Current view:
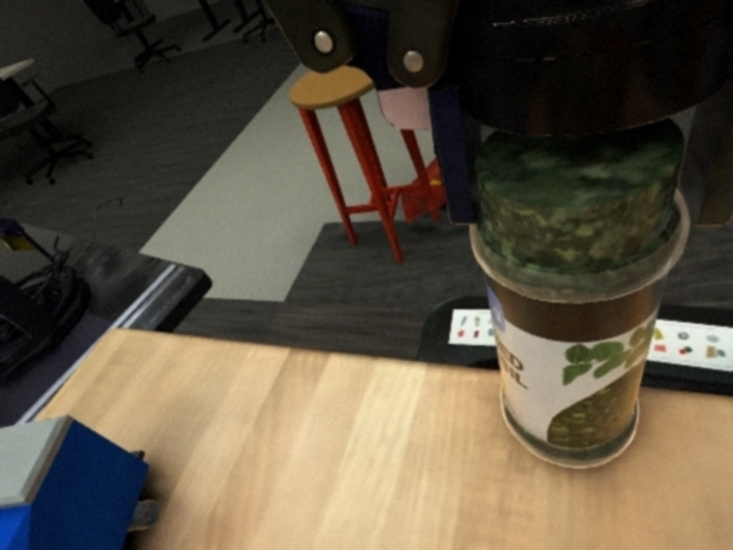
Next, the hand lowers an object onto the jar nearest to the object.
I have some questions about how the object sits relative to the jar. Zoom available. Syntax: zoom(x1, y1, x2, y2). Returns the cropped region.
zoom(303, 0, 733, 430)
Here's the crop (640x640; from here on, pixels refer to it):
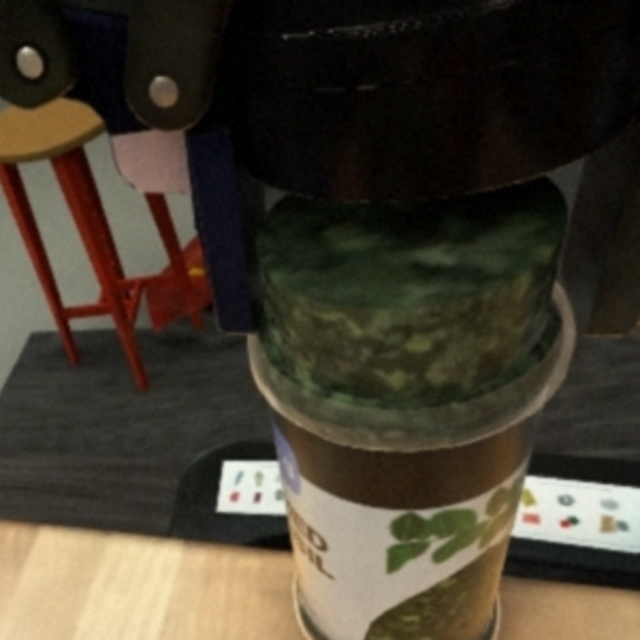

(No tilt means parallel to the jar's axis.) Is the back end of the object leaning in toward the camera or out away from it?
away

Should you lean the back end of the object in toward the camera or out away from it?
toward

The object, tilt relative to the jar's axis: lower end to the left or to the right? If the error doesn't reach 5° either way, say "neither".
neither

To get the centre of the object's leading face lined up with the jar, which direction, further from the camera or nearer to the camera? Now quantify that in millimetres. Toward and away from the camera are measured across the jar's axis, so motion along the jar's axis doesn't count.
nearer, 8.3 mm

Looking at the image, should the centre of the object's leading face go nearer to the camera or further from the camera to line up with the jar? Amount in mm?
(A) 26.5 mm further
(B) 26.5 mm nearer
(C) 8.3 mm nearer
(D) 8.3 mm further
C
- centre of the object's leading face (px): [416, 121]
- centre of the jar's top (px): [398, 220]
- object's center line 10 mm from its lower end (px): [420, 45]
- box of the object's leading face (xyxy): [240, 57, 635, 203]
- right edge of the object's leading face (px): [632, 93]
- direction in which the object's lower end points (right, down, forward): [0.25, 0.74, 0.63]
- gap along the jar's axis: 10.7 mm
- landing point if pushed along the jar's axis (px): [413, 188]
